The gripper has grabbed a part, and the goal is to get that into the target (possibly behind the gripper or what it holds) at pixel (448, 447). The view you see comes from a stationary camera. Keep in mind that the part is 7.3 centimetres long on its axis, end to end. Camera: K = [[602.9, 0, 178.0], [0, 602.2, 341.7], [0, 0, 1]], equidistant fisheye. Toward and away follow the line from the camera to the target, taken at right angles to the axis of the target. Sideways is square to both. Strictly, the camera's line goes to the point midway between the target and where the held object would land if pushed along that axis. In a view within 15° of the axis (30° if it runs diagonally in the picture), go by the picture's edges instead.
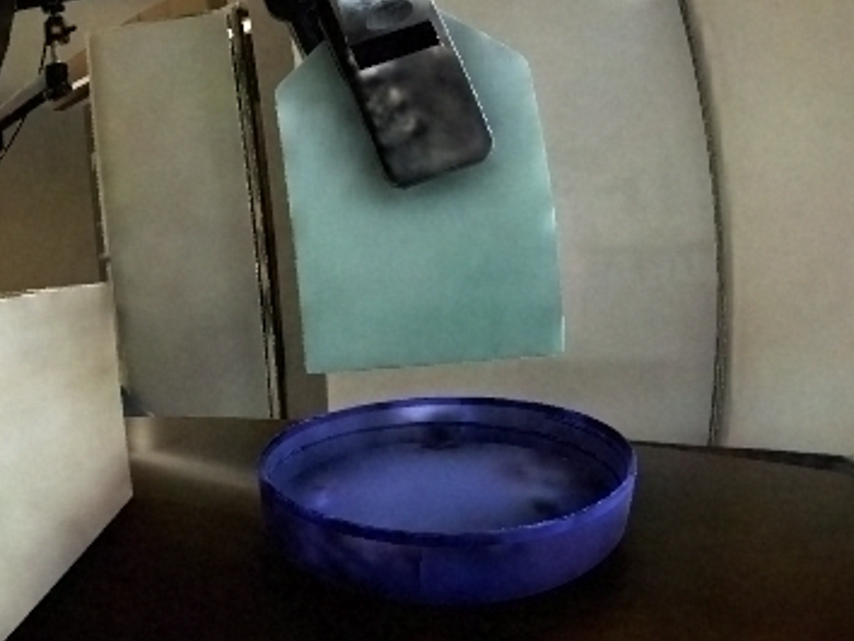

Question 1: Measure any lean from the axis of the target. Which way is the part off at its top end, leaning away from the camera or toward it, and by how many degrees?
Away from the camera, 3°
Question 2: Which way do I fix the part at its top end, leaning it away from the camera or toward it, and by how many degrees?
Toward the camera, 3°
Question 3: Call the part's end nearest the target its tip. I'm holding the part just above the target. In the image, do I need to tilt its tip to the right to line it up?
No
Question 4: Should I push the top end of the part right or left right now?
Right
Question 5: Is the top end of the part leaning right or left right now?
Left
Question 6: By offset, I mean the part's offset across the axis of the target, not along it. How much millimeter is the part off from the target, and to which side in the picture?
4 mm to the left
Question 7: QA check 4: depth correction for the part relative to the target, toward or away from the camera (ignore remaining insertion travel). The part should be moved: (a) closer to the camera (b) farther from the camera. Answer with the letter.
b
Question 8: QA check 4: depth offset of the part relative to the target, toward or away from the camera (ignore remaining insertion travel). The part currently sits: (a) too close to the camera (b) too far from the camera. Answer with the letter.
a
